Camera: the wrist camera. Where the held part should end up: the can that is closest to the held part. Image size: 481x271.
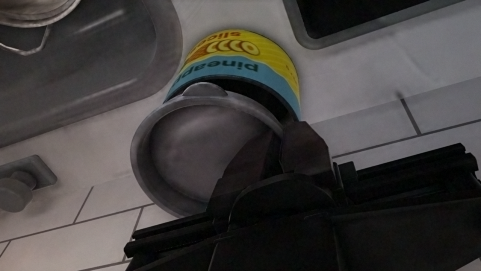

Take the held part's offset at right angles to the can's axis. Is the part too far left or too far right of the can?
left
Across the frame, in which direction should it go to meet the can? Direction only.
right
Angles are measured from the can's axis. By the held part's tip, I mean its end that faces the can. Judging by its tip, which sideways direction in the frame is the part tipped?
Left
